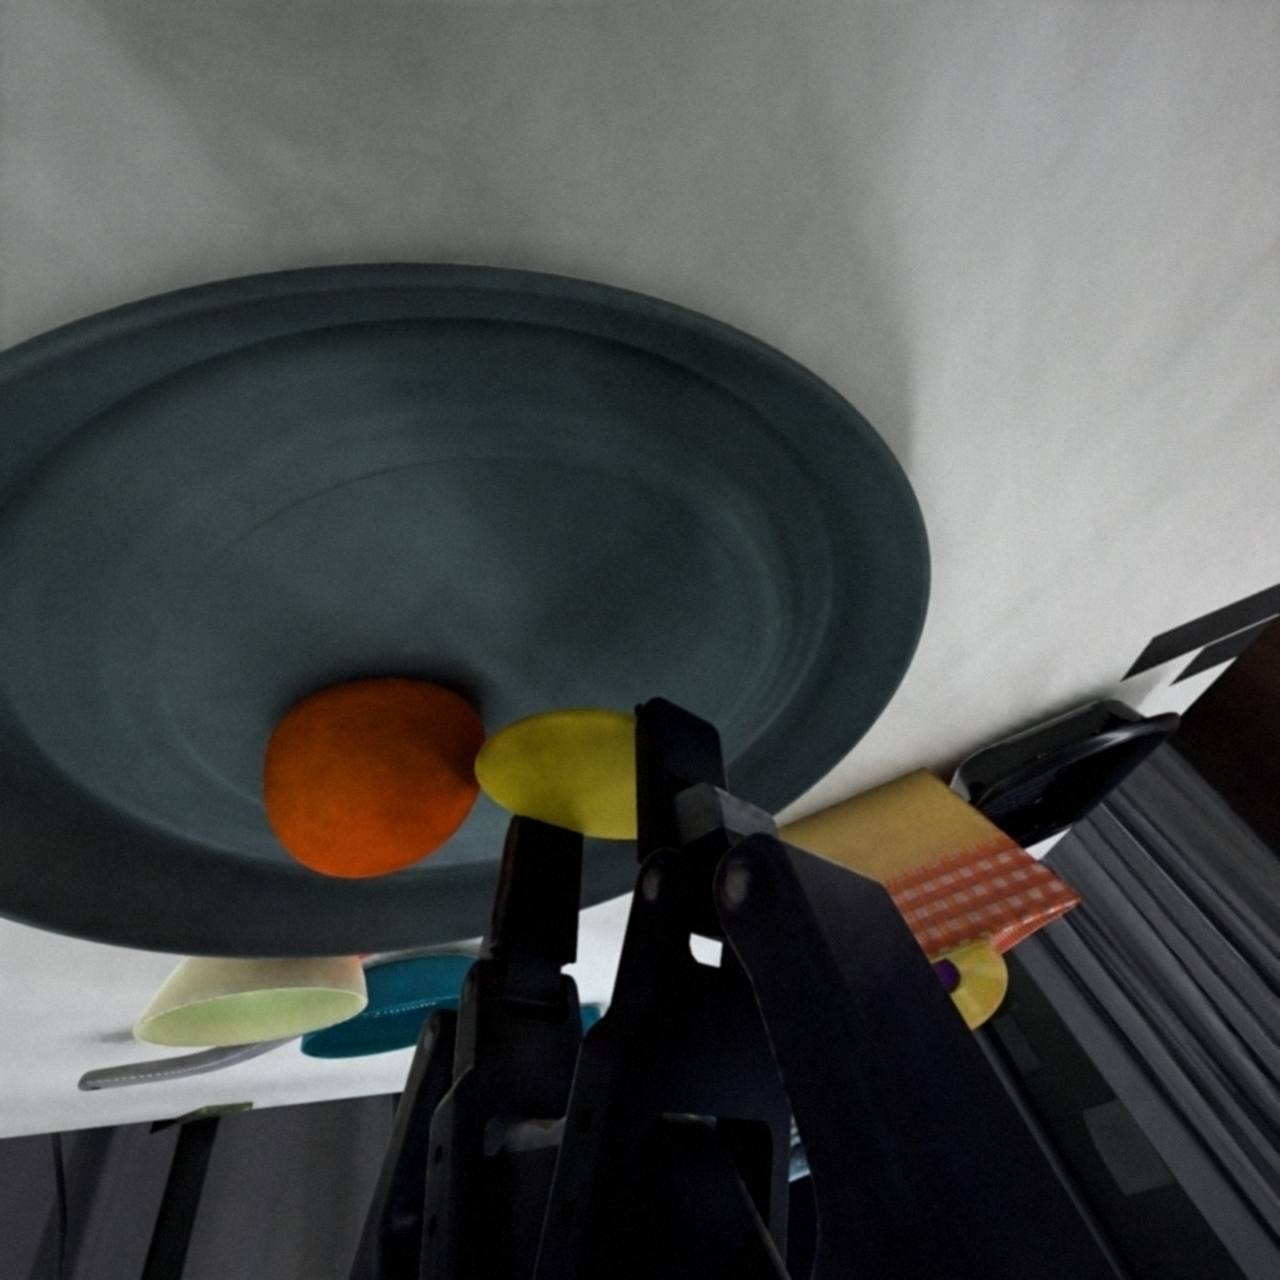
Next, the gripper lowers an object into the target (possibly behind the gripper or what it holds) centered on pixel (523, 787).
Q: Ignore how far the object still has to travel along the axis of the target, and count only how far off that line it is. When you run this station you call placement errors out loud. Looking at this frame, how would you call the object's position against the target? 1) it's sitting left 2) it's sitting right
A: 2

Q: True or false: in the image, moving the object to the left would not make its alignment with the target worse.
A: True

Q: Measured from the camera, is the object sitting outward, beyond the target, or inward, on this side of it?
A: Inward

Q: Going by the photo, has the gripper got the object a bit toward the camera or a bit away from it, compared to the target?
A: A bit toward the camera, 11.8 mm.

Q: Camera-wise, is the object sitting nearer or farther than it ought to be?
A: nearer

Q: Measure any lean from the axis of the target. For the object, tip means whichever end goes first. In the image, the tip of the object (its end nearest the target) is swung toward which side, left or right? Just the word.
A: right

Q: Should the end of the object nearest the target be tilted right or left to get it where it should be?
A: left

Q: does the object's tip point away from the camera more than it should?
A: yes
